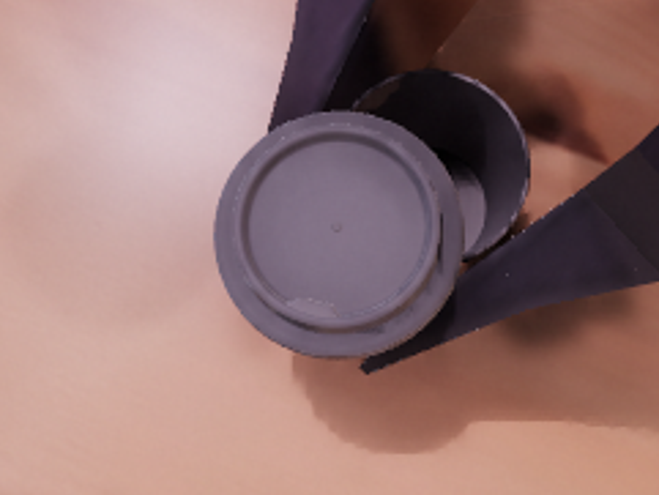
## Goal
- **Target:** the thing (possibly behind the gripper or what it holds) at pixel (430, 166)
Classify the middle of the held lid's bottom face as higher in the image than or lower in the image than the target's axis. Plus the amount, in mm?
11.8 mm lower
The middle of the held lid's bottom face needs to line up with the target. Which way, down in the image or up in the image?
Up
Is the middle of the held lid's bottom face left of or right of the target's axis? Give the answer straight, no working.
Left
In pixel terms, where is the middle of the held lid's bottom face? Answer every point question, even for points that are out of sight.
(339, 236)
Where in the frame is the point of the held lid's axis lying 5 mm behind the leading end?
(337, 228)
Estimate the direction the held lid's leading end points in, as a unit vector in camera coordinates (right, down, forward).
[0.02, 0.16, 0.99]
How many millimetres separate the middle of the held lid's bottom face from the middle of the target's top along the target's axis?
Can't tell exactly when looking along the axis: probably 0 to 12 mm. A side view would help.
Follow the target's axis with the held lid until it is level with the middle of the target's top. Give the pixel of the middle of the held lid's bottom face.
(341, 243)
